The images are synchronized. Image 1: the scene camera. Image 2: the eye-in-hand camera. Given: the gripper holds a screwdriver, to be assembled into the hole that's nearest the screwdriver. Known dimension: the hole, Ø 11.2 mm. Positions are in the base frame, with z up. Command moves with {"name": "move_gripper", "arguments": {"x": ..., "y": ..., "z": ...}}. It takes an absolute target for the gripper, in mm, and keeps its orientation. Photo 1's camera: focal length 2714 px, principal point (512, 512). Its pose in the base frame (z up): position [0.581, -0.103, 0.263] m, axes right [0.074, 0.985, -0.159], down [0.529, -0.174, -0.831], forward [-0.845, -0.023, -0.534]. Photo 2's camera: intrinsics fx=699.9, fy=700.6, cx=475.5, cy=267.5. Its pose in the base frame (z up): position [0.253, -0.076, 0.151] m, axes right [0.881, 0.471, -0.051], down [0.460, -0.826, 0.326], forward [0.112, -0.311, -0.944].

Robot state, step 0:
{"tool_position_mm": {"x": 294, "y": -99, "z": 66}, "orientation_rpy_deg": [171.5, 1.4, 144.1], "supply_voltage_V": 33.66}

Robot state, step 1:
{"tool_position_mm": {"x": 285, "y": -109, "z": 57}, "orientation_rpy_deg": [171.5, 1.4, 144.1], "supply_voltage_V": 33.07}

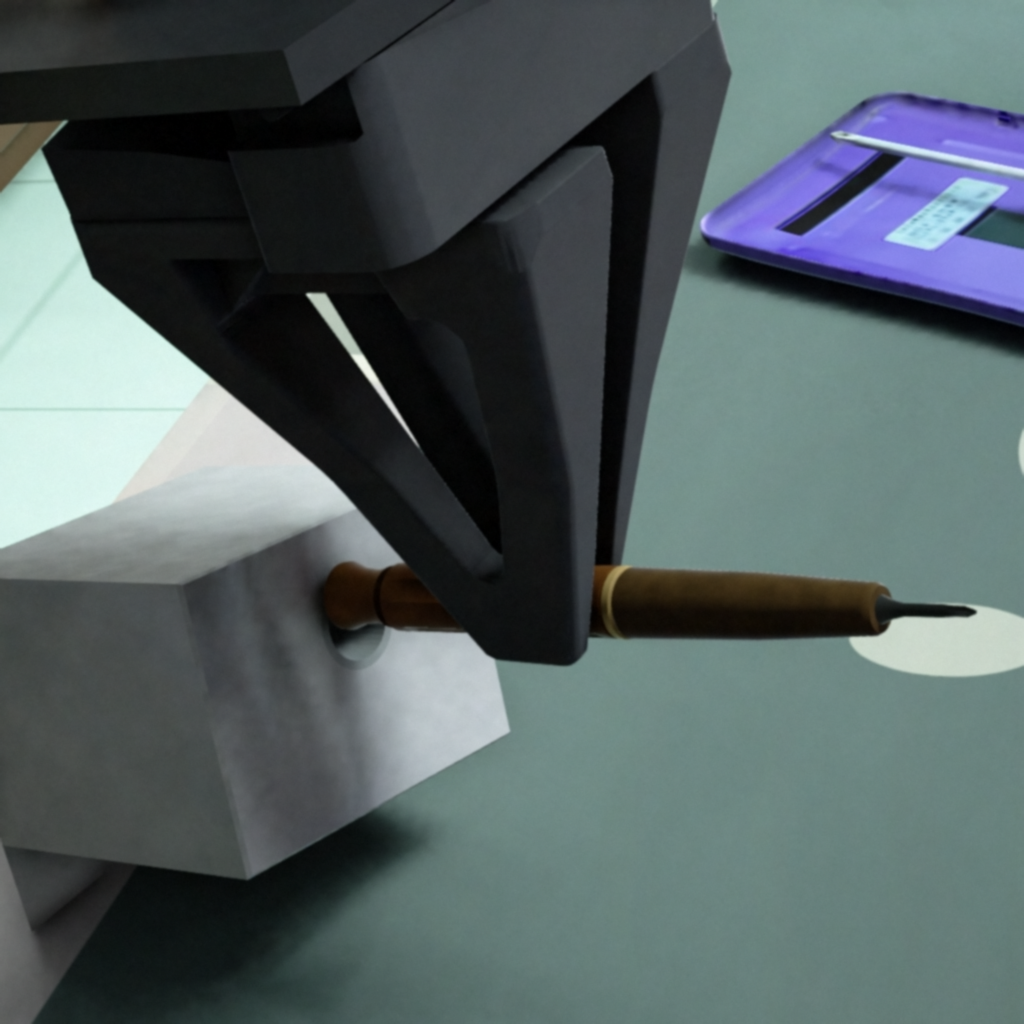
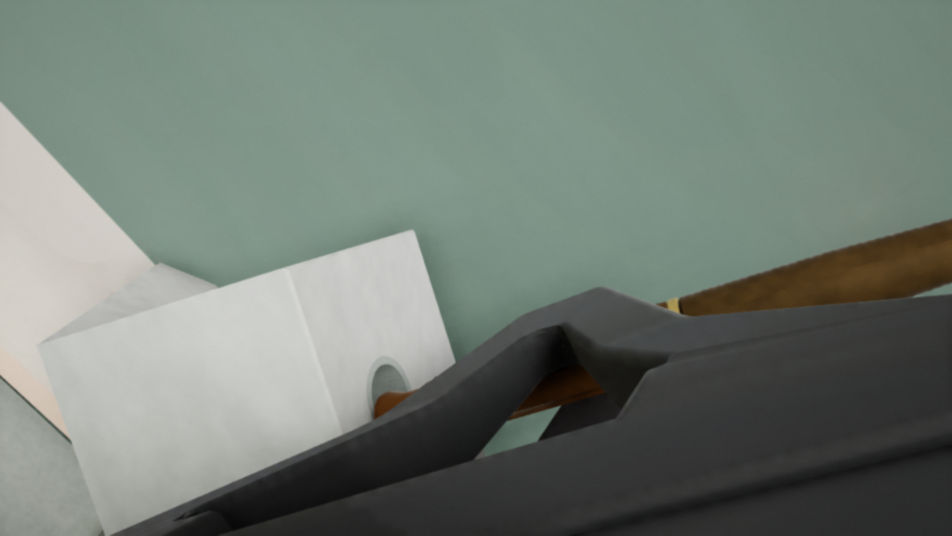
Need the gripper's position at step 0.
{"x": 294, "y": -99, "z": 66}

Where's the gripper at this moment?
{"x": 285, "y": -109, "z": 57}

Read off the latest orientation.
[171.5, 1.4, 144.1]
